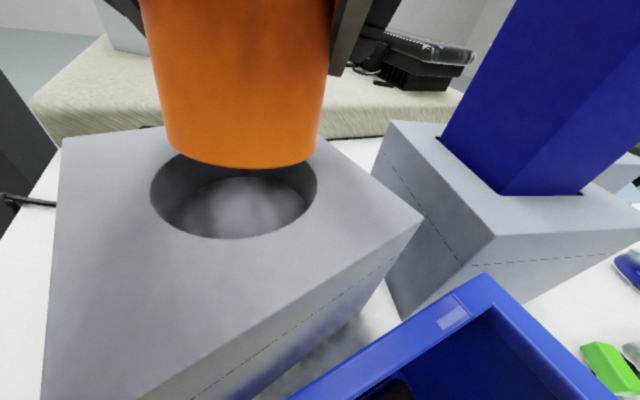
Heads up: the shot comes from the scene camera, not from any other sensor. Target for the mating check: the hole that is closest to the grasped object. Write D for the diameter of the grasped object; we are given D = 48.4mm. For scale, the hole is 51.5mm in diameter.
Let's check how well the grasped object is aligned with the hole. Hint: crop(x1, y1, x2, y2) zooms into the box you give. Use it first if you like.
crop(70, 0, 410, 340)
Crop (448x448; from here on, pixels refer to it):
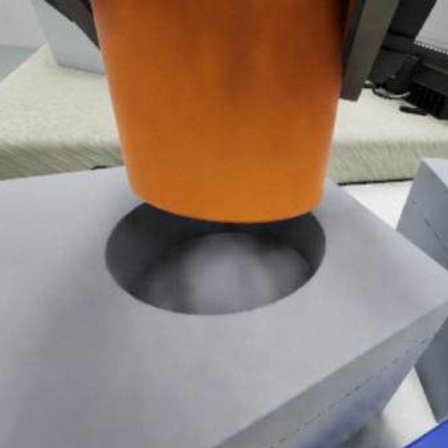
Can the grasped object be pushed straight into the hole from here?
No. Swing the grasped object's top 3° to the left and 9° nearer to the camera, pivoting on its leading end. Shift the grasped object 0.0034 m to the left and 0.0112 m nearer to the camera. Then push it straight in.
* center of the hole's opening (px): (226, 233)
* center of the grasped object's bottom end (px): (235, 183)
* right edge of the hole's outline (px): (322, 228)
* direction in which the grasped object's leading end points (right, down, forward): [-0.16, 0.83, 0.54]
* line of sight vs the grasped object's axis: 70°
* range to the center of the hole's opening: 8.2 cm
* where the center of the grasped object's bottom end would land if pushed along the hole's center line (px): (236, 209)
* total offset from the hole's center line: 0.0117 m
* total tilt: 9°
